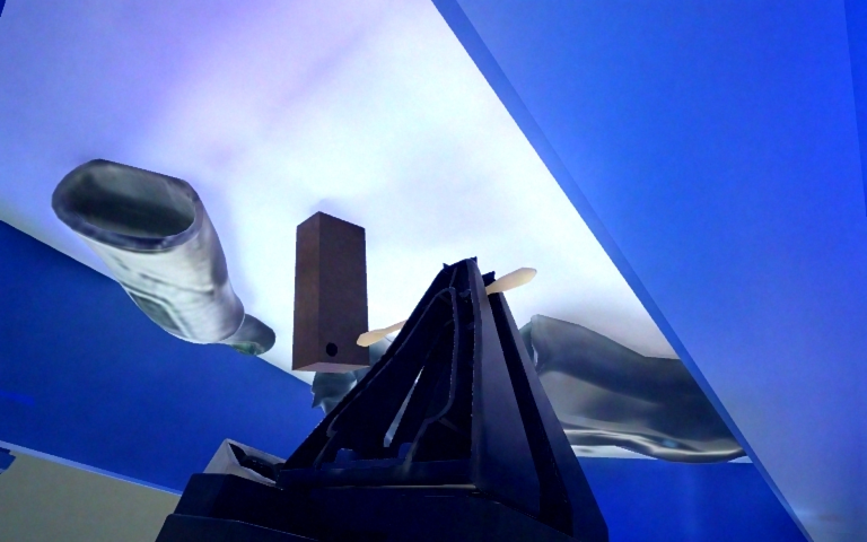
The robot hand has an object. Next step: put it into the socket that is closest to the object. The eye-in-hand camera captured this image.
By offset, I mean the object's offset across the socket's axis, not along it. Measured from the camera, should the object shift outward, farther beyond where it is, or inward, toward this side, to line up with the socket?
Inward

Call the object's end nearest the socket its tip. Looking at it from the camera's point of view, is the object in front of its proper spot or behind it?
behind

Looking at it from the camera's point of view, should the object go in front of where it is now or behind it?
front

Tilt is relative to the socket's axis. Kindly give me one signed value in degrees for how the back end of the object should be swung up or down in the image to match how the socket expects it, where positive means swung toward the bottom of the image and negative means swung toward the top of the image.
+3°

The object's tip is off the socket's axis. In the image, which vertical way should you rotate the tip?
Up

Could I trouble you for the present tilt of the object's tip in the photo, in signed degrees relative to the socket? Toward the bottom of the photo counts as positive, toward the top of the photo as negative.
+3°

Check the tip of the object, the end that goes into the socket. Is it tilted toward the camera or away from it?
Toward the camera
